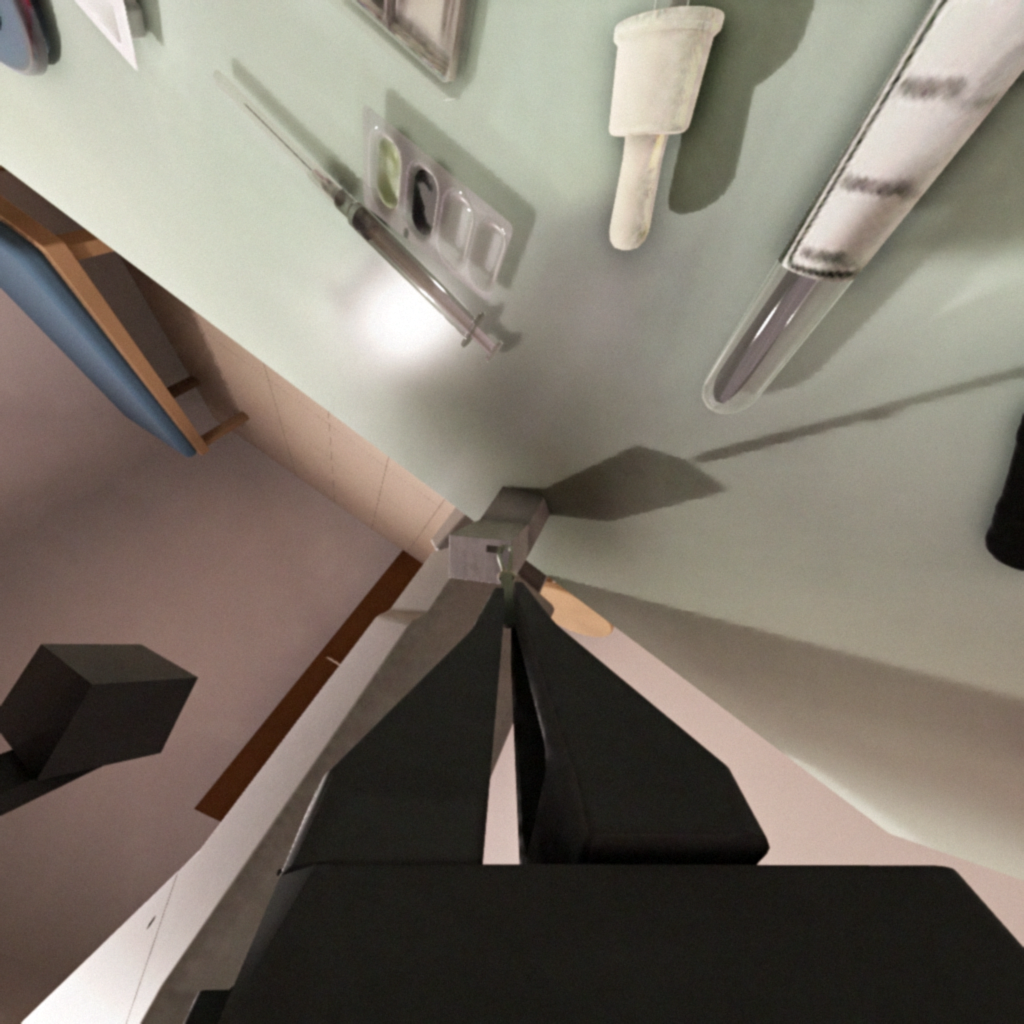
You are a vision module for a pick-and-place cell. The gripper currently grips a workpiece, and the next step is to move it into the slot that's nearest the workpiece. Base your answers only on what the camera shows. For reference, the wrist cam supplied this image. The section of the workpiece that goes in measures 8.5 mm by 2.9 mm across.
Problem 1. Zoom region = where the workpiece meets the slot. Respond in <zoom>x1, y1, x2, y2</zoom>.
<zoom>440, 500, 540, 600</zoom>
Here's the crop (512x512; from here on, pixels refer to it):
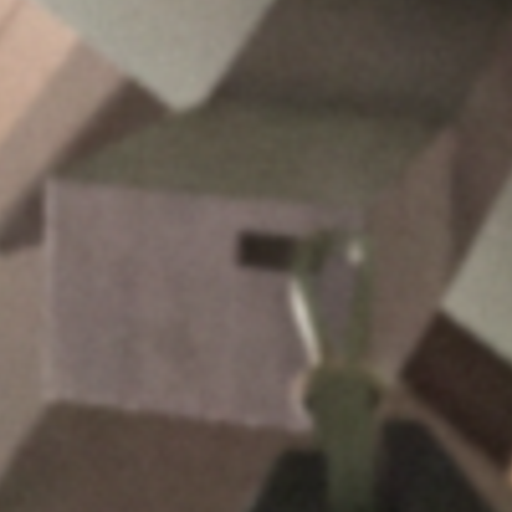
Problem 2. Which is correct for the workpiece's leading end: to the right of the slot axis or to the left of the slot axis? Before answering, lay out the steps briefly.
Leading end at (332, 240), slot at (280, 253)
Gap along the axis ≈ 1.9 mm
Pushed straight in, it lands at (336, 236)
Its miss has a component of 56.6 px right
Scale that way ≈ 8.99 px/mm
Offset = 56.6 / 8.99 = 6.3 mm
=> Right
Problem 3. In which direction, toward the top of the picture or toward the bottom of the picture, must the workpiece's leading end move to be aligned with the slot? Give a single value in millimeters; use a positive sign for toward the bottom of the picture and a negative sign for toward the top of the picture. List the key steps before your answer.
Leading end at (332, 240), slot at (280, 253)
Gap along the axis ≈ 1.9 mm
Pushed straight in, it lands at (336, 236)
Its miss has a component of 19.8 px toward the top of the picture
Scale that way ≈ 9.04 px/mm
Offset = 19.8 / 9.04 = 2.2 mm
=> 2.2
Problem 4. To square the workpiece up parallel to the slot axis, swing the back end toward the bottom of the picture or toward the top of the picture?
Up
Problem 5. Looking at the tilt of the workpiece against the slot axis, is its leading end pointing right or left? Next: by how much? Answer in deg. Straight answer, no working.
15° left
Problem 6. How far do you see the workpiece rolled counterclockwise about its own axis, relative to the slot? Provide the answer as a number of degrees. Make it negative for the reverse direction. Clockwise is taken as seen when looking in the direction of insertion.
6
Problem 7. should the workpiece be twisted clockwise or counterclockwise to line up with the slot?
clockwise
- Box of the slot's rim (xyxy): [236, 230, 324, 276]
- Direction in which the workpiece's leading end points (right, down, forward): [-0.04, -0.18, 0.98]
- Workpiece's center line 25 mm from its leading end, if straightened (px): (266, 306)
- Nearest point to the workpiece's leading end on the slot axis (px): (275, 257)
